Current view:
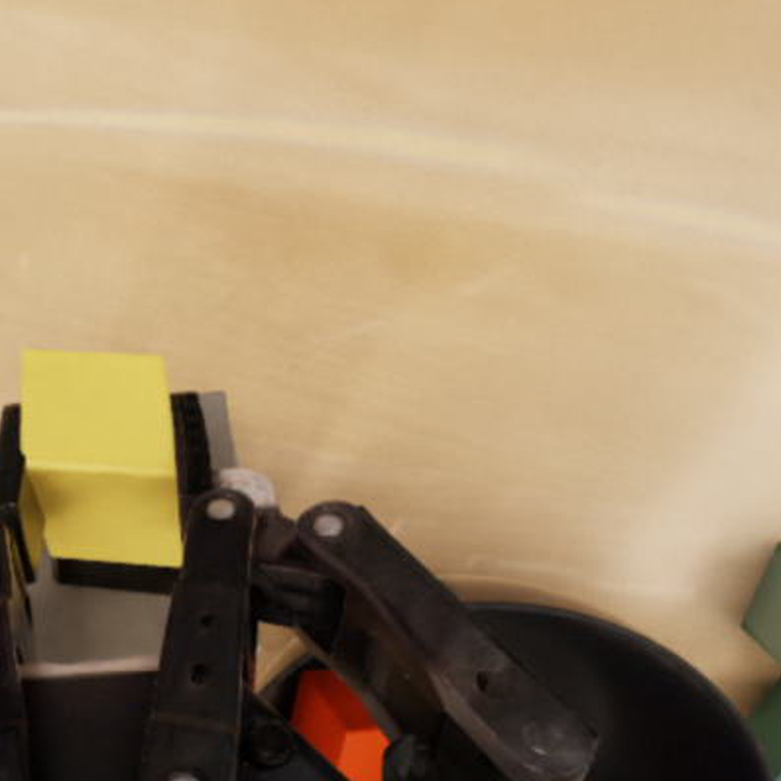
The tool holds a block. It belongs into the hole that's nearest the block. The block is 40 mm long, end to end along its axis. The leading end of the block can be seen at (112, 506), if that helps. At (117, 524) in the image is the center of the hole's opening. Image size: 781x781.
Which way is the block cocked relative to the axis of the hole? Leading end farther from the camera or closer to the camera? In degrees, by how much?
11 deg closer
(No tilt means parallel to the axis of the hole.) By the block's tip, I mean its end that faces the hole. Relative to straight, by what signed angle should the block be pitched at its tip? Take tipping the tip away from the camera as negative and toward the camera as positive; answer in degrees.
-11°
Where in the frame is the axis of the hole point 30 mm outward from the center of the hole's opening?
(110, 477)
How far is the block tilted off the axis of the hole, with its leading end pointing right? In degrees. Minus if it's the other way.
1
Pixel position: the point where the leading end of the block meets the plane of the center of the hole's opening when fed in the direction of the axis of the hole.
(113, 512)
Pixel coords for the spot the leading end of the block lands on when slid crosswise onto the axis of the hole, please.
(116, 518)
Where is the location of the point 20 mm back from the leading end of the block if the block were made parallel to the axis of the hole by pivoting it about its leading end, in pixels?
(107, 474)
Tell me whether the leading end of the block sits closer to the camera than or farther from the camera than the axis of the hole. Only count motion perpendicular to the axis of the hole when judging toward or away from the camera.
farther
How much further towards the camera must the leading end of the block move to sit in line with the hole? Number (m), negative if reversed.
0.0034
